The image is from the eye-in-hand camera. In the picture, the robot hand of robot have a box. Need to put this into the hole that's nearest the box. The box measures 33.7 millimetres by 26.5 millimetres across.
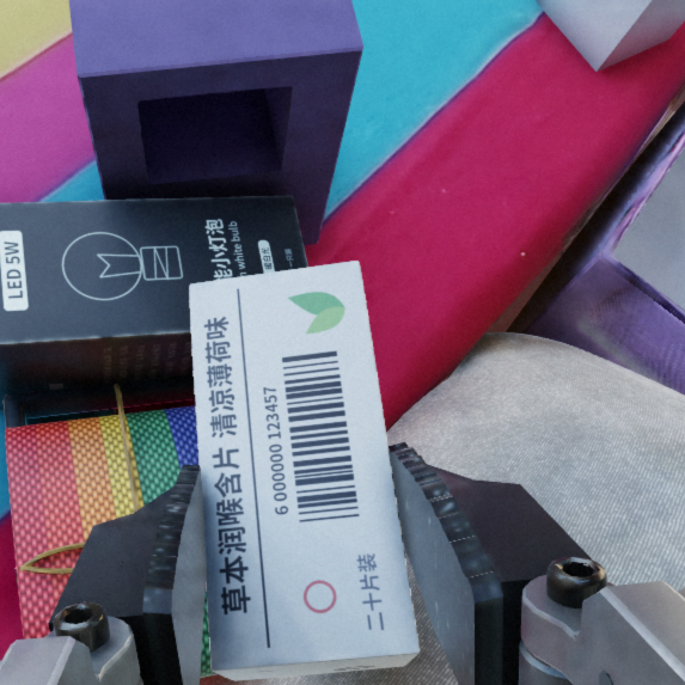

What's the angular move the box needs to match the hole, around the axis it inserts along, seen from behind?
9 degrees clockwise

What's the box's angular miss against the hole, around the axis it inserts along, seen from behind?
9 degrees counterclockwise

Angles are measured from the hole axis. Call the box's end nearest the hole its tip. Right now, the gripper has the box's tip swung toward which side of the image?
Right

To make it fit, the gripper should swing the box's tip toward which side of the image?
Left

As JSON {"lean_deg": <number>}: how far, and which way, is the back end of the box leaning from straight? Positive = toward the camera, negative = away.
{"lean_deg": 4}

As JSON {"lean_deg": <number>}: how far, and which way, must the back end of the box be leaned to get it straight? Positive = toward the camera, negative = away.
{"lean_deg": -4}

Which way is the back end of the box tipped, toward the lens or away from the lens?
Toward the lens

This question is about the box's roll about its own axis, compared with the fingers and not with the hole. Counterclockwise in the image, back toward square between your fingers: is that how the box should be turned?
No

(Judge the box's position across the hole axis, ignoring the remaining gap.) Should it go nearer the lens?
No

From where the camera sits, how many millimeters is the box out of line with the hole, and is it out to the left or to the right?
7.0 mm, to the right

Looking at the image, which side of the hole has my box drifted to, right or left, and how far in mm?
Right, 7.0 mm
